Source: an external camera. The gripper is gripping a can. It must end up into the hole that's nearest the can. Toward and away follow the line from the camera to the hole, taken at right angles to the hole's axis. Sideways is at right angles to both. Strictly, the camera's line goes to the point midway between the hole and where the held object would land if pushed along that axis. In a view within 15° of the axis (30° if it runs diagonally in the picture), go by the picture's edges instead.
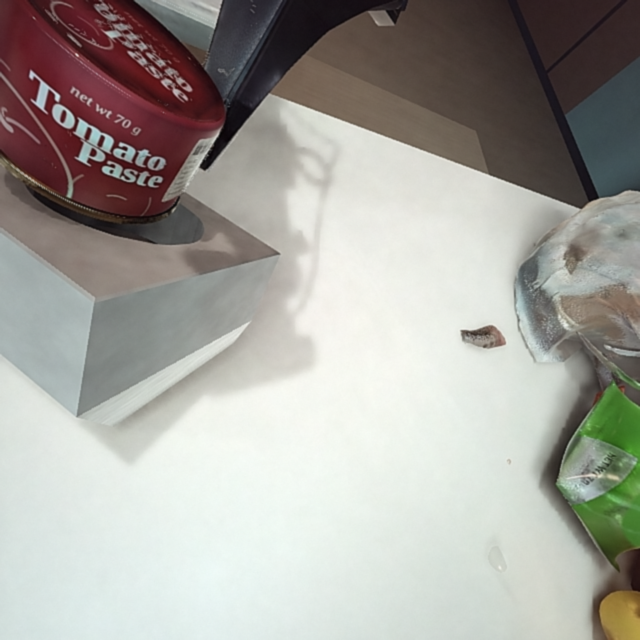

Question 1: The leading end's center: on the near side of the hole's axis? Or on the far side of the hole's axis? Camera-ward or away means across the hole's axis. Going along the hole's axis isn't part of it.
near side
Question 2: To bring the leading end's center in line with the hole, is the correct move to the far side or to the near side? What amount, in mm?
far side, 3 mm
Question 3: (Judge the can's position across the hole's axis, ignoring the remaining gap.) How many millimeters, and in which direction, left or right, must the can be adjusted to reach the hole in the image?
11 mm, right
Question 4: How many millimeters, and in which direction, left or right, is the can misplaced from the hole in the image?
11 mm, left
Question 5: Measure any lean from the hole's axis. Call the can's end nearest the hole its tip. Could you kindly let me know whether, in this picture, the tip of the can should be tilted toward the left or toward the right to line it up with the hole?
The tip should be tilted toward the right.
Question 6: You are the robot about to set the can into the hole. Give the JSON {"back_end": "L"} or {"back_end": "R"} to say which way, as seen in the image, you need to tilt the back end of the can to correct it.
{"back_end": "L"}
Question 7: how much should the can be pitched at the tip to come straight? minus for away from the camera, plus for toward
+20°
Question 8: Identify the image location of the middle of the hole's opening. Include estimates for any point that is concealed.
[126, 204]
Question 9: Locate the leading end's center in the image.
[94, 156]
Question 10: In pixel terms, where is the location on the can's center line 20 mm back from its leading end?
[114, 104]
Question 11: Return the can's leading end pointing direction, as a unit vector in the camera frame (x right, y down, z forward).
[-0.68, 0.49, 0.55]
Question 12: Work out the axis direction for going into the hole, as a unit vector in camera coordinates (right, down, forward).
[-0.44, 0.78, 0.45]
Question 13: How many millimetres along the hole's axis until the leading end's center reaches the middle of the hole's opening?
14 mm
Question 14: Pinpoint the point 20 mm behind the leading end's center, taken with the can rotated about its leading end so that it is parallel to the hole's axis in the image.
[102, 89]
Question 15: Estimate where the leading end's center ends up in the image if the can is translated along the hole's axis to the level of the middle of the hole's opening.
[88, 197]
